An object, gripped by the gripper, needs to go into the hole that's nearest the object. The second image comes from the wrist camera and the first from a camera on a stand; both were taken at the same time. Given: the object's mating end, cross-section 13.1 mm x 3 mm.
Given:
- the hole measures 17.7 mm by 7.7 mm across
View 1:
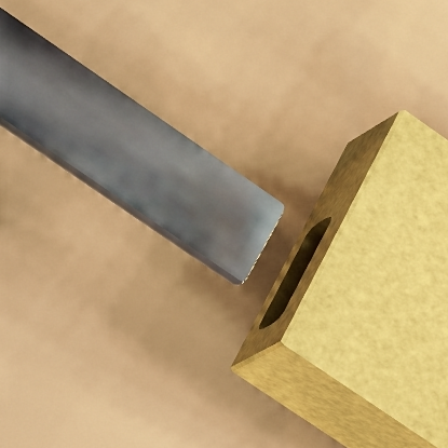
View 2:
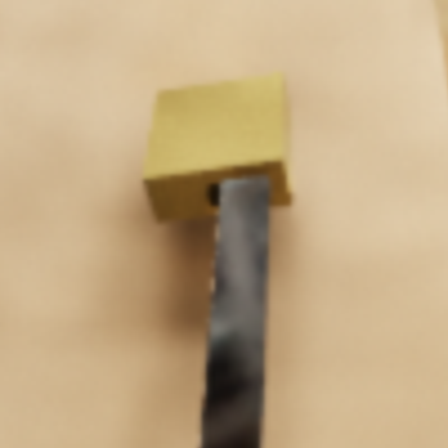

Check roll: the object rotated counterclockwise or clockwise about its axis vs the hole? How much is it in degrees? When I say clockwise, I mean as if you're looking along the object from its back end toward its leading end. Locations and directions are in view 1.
3° clockwise

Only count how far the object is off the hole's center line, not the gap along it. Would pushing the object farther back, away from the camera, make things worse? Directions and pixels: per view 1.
No
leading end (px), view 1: (263,247)
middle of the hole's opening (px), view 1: (295,272)
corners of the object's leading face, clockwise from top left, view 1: (280,209), (289,204), (245,285), (236,290)
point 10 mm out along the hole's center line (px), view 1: (234,231)
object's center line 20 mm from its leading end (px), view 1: (138,161)
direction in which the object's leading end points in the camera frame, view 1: [0.78, 0.55, 0.31]
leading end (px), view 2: (246,181)
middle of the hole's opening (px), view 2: (238,192)
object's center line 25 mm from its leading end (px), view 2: (242,241)
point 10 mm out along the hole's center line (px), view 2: (237,214)
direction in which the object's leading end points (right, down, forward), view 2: [0.08, -0.71, 0.70]
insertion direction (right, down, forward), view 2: [0.07, -0.72, 0.69]
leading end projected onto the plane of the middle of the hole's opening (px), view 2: (246,163)
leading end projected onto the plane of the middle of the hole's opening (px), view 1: (312,280)

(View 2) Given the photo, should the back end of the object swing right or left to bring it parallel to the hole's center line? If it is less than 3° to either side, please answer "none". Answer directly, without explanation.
none

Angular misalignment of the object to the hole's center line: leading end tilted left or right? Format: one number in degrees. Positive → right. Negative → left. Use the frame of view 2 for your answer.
0

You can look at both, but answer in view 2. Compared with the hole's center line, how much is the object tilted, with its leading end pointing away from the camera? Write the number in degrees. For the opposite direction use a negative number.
0

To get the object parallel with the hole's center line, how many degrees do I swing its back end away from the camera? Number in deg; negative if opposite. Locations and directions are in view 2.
0
